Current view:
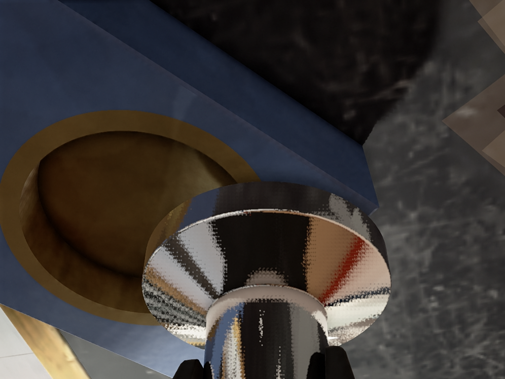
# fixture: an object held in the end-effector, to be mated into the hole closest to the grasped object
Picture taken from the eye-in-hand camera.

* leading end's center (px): [265, 268]
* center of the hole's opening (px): [139, 233]
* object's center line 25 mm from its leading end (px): [266, 365]
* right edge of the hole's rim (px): [254, 248]
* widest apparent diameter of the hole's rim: 239 px
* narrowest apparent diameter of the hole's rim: 178 px
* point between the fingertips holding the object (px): [266, 367]
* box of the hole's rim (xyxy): [19, 131, 256, 313]
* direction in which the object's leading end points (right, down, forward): [0.01, -0.69, 0.73]
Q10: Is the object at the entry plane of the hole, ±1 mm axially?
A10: no
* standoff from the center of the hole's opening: 17.0 mm
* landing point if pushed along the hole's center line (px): [265, 223]
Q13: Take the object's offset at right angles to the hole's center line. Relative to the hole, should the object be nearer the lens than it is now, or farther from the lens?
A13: Farther
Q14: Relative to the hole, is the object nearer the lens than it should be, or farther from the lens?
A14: Nearer
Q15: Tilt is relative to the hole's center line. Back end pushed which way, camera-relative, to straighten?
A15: Toward the camera.
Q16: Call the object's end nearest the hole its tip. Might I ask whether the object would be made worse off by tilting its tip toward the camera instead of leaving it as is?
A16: Yes
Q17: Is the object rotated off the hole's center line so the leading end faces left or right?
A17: left
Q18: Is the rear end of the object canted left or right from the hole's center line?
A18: right
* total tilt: 7.9 degrees
